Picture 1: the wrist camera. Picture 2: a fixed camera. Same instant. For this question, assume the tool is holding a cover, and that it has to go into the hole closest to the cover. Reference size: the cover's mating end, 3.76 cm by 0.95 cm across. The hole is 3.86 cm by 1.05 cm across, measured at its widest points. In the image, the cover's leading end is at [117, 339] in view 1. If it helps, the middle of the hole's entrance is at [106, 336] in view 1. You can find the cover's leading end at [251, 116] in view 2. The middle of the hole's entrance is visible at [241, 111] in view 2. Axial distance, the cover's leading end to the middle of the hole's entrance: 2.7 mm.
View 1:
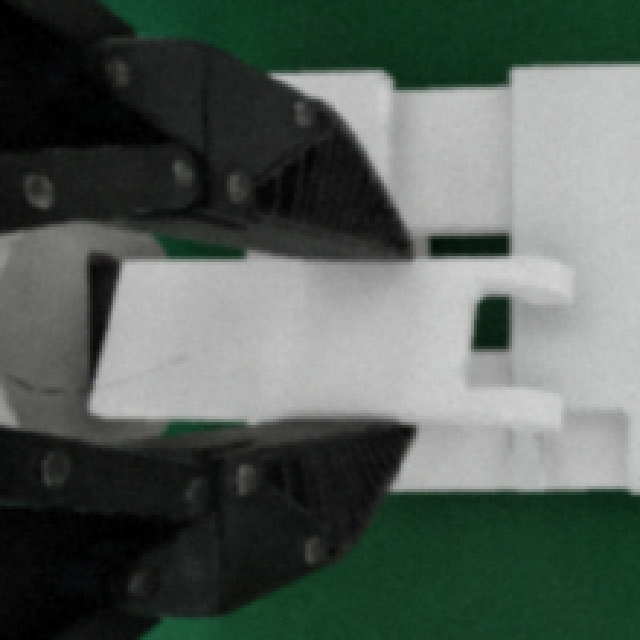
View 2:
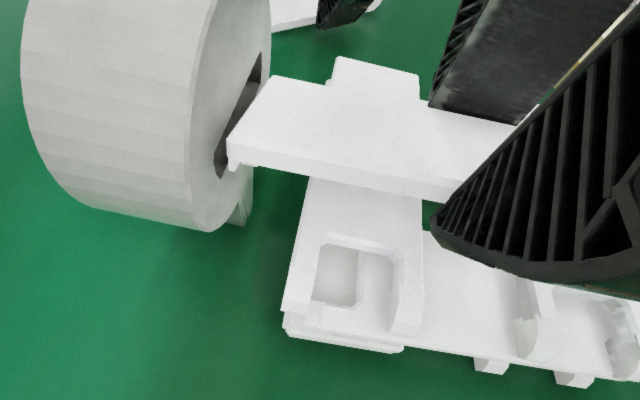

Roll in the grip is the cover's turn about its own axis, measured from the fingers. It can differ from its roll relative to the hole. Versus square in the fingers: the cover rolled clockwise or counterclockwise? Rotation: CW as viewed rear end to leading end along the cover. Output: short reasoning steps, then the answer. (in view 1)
Across its leading end, its midline runs from [98, 417] to [134, 266]
Square in the fingers, that would run from [120, 420] to [113, 258]
So it's rolled about 20° clockwise
Final answer: Clockwise
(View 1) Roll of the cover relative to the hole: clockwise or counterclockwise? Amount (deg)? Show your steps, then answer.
Across its leading end, its midline runs from [98, 417] to [134, 266]
Matched to the hole, that would run from [118, 420] to [115, 259]
So it's rolled about 18° clockwise
Final answer: 18° clockwise
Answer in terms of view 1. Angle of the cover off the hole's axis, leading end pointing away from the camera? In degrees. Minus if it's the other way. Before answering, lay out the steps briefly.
If it were straight, the cover would be seen about 52° from end-on
It's seen about 50° from end-on
Its rear end leans 52 - 50 = 2° closer to the camera, so its leading end points farther from the camera
Final answer: 2
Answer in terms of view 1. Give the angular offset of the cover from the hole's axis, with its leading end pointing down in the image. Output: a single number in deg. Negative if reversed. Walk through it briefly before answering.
Leading end at [117, 339]
50 mm back along its center line: [317, 341]
If it were straight, that would be at [321, 342]
The difference has a component of 0.8 px up in the image
At about 4.4 px/mm, that's 0.8 / 4.4 = 0.2 mm
Its rear end leans asin(0.2 / 50) = 0° that way
Final answer: 0
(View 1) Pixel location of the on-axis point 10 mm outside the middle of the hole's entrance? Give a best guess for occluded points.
[146, 336]
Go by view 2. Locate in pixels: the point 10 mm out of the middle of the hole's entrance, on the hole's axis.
[280, 120]
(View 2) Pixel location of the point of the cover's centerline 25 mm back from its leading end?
[349, 136]
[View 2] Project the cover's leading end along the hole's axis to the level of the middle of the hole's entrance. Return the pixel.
[240, 113]
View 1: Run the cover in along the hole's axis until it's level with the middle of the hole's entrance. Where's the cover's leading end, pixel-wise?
[106, 339]
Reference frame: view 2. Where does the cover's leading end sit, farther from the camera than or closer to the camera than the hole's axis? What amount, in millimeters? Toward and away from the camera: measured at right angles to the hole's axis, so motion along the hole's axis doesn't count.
0.7 mm closer
